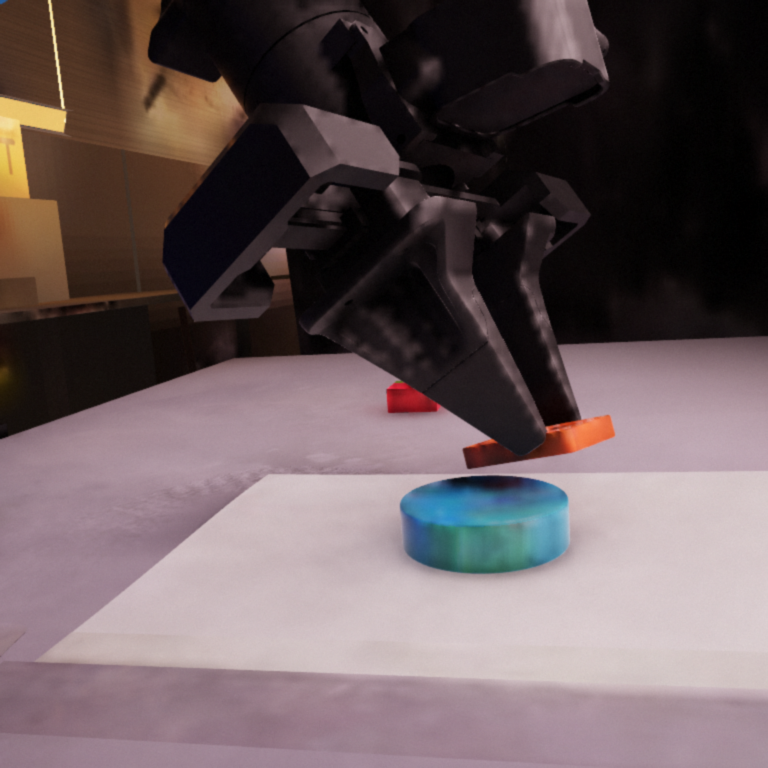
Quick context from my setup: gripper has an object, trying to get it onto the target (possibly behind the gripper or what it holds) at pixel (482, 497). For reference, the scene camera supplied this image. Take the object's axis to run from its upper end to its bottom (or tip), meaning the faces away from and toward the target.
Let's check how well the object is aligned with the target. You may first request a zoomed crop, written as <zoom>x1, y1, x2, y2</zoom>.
<zoom>298, 250, 768, 720</zoom>
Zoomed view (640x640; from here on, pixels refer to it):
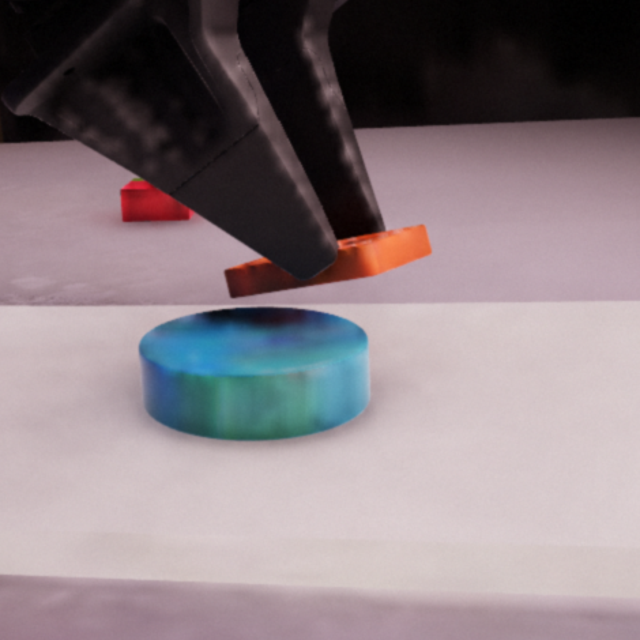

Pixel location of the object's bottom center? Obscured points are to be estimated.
(328, 276)

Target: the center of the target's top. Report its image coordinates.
(251, 337)

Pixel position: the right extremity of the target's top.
(368, 334)

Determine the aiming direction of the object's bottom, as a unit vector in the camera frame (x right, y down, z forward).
[0.24, 0.97, -0.04]

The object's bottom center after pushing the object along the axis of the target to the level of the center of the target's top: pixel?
(330, 316)

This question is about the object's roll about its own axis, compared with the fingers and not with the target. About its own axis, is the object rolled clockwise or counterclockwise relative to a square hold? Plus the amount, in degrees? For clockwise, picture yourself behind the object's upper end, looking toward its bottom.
clockwise, 12.7°

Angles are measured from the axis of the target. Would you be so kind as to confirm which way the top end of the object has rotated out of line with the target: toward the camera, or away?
Away

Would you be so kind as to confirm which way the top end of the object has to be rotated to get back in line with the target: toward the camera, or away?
Toward

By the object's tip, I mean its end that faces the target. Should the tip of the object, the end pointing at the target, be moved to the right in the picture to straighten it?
No

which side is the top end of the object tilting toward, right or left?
left

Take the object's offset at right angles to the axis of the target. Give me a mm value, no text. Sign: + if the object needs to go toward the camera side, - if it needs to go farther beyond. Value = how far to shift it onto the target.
14.8
